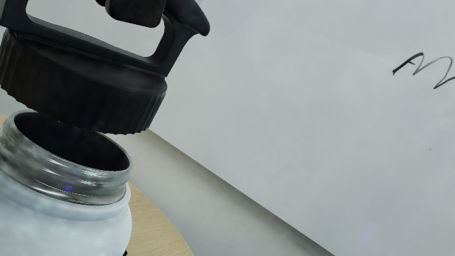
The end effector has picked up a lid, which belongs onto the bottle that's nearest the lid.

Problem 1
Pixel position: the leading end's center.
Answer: (81, 96)
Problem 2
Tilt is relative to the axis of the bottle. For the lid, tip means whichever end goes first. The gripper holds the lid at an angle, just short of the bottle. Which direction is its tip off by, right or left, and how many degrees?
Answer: Right, 6 degrees
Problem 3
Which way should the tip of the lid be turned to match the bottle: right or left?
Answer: Left
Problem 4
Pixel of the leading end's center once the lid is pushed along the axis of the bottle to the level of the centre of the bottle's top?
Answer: (62, 131)
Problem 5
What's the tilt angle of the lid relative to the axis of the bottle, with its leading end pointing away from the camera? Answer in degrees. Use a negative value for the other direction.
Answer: 9
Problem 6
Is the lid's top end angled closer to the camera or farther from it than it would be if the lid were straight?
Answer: It's angled closer to the camera.
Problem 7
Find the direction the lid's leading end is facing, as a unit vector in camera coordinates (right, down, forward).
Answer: [-0.46, 0.84, 0.28]
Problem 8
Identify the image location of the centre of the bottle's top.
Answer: (77, 139)
